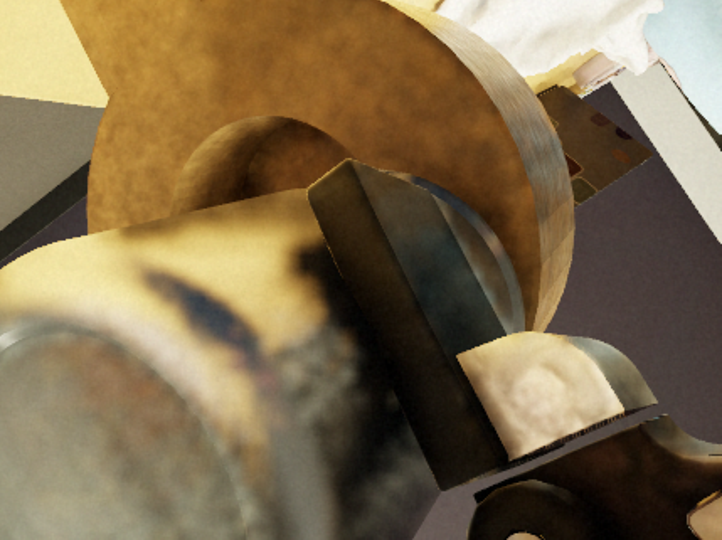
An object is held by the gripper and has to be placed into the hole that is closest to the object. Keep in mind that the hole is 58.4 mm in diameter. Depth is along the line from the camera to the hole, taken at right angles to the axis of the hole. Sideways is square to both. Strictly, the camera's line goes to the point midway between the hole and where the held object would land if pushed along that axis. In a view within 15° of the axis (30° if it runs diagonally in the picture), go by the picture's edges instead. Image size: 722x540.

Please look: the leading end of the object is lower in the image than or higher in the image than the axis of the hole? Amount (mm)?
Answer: Lower, 22.2 mm
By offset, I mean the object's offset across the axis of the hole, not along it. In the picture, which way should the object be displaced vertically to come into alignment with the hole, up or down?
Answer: Up
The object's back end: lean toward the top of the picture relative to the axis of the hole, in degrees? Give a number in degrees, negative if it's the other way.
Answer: 1
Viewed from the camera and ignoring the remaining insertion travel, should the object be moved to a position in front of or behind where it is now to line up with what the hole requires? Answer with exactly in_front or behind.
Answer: behind
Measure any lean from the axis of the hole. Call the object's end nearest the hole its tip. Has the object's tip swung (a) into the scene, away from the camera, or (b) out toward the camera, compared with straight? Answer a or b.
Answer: a
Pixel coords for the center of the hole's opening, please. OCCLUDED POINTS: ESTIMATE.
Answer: [271, 248]
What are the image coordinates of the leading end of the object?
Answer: [376, 311]
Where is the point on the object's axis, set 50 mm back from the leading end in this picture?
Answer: [251, 396]
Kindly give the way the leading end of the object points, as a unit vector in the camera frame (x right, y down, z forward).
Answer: [0.45, -0.11, 0.88]
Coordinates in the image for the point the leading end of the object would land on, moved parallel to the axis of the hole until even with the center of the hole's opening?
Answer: [382, 307]
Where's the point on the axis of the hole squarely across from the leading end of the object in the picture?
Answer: [263, 251]
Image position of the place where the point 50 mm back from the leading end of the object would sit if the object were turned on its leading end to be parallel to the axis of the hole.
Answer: [237, 412]
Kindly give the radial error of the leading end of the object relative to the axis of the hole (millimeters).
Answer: 28.3 mm
